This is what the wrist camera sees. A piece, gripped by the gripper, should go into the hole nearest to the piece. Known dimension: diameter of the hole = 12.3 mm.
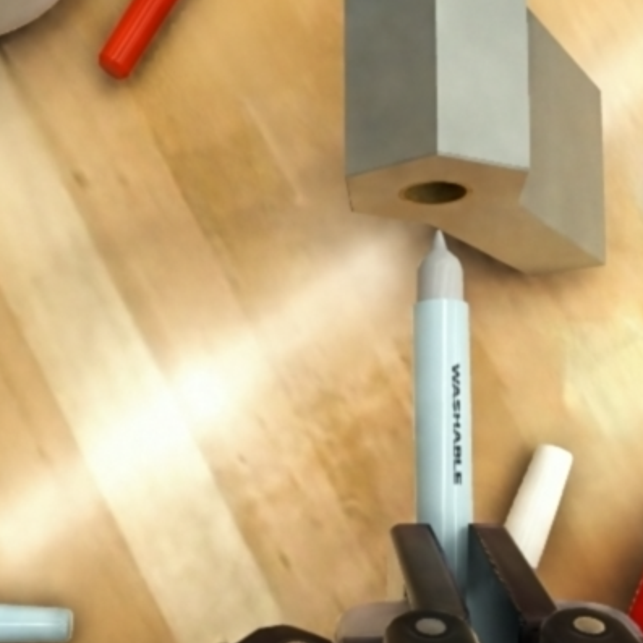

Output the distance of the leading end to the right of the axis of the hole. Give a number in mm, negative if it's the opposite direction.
1

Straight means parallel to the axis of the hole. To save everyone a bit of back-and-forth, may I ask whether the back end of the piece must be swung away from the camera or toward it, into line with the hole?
Away

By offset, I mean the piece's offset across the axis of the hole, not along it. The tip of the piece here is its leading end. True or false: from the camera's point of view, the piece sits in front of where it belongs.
True

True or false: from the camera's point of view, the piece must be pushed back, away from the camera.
True

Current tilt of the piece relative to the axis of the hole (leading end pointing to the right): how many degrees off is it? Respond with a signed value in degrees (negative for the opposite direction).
0

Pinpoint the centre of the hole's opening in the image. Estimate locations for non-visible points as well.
(435, 193)

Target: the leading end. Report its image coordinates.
(438, 230)

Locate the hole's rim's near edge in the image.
(435, 181)

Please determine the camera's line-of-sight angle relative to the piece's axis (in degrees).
70

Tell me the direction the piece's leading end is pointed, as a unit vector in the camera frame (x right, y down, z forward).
[0.00, -0.99, 0.13]

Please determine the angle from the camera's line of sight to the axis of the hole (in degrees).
70

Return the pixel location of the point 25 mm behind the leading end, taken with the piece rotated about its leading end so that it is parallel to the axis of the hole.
(440, 360)

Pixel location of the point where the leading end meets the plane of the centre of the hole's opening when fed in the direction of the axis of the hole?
(437, 185)
